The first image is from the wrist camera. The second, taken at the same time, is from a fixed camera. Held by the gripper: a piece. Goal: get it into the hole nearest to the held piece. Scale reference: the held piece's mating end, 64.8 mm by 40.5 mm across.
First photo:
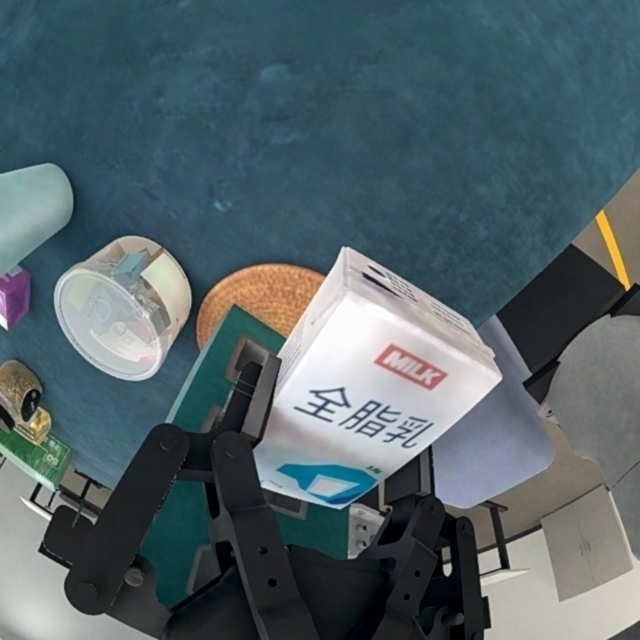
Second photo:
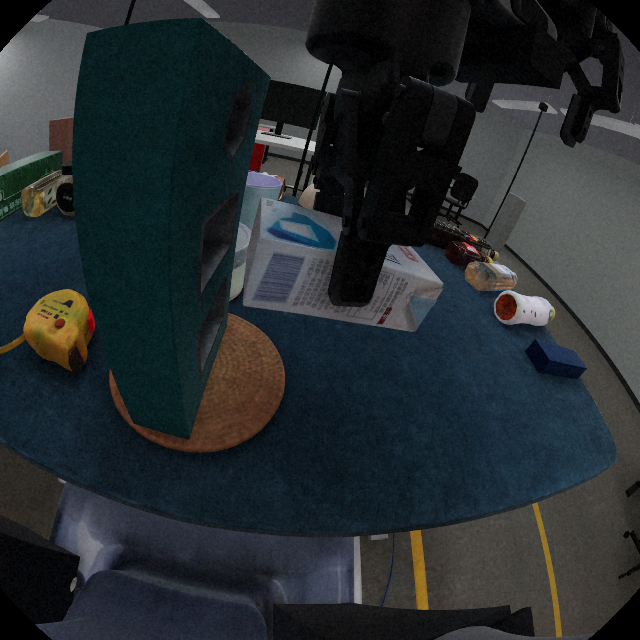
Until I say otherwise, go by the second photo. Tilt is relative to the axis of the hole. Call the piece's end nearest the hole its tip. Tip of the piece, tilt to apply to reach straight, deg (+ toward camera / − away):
-11°
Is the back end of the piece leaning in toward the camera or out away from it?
away
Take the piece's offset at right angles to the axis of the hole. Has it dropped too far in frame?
Yes
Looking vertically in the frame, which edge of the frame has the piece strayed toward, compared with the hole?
The bottom edge
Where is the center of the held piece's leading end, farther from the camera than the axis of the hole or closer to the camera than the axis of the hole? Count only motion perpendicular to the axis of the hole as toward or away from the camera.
Closer
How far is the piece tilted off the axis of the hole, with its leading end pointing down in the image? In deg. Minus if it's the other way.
1
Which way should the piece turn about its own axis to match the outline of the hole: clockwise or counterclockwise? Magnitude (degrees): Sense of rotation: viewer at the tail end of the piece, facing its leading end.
1° counterclockwise
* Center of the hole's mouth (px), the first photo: (257, 464)
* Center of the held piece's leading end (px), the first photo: (289, 462)
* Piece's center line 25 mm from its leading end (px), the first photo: (312, 439)
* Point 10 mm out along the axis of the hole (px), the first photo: (266, 458)
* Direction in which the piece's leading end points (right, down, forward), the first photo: [-0.49, 0.74, 0.47]
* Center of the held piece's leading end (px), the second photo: (251, 244)
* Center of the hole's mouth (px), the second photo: (220, 236)
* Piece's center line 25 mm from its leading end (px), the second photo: (293, 253)
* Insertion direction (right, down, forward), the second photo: [-0.96, -0.21, -0.17]
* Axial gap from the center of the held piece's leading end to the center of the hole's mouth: 20.7 mm
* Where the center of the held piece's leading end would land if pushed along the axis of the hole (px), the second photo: (216, 237)
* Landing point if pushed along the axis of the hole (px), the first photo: (269, 474)
